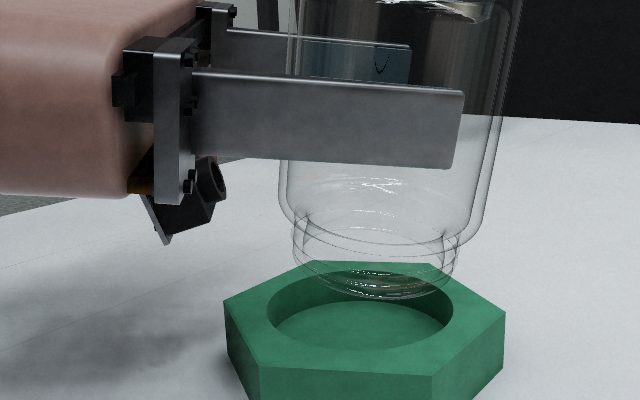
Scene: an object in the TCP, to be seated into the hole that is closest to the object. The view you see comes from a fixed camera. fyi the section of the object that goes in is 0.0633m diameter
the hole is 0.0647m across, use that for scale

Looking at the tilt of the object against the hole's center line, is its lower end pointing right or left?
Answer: left
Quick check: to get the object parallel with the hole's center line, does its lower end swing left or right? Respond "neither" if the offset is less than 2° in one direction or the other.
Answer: right
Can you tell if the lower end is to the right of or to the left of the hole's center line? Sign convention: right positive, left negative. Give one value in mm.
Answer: 4.9
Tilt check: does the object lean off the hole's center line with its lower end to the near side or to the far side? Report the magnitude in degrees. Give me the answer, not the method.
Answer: far side, 6°
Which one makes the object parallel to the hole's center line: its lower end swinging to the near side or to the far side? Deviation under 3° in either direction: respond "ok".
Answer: near side
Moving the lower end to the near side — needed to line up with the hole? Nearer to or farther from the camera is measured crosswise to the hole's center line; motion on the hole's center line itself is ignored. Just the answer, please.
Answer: yes
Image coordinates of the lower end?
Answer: (371, 259)
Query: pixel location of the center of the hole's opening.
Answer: (358, 304)
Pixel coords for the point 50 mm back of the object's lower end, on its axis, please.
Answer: (388, 133)
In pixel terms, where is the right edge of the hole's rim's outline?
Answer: (452, 304)
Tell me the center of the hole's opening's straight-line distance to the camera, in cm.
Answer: 21.9 cm
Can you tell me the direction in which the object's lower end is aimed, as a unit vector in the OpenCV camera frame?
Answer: [-0.09, 0.93, 0.36]
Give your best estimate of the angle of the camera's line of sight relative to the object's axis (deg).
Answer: 64°
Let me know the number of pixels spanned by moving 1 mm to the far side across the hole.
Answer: 1.2
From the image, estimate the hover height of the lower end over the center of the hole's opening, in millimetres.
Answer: 7.6 mm
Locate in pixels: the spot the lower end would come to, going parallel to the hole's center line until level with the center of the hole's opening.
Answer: (371, 278)
